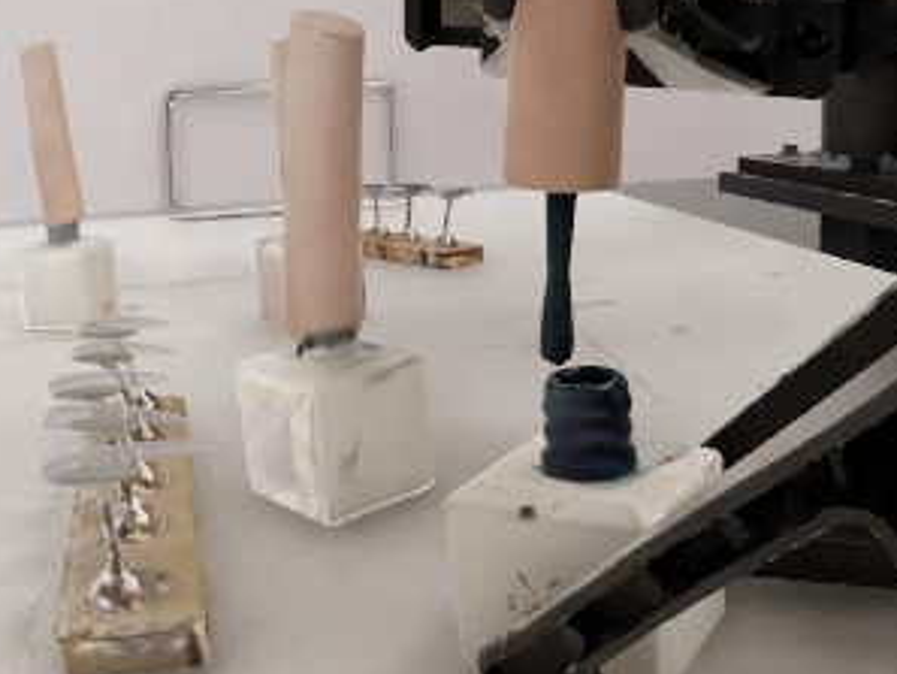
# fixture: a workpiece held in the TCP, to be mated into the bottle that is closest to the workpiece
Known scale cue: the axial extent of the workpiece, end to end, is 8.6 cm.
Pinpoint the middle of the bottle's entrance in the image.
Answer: (585, 376)
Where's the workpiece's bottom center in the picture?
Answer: (555, 363)
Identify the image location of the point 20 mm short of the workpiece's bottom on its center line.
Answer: (559, 218)
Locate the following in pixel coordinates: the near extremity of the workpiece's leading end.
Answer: (555, 368)
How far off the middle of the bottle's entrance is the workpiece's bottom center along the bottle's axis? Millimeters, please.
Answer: 1.3 mm
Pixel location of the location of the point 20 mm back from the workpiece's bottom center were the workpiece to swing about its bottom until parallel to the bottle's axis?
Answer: (550, 216)
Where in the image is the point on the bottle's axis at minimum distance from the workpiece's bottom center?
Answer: (585, 366)
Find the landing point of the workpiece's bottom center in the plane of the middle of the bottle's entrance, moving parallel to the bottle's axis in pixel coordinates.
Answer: (556, 372)
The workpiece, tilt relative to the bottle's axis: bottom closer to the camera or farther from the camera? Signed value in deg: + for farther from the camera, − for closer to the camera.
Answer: +4
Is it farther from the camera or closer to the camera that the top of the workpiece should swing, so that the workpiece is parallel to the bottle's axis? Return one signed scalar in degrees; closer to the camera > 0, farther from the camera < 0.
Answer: -4
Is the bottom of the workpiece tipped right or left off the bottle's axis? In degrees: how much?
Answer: 3 degrees left
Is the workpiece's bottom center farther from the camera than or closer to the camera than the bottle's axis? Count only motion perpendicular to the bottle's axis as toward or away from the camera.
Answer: farther
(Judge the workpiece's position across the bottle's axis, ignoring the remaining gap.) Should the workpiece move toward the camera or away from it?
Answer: toward
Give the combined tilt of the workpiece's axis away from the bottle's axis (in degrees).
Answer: 6
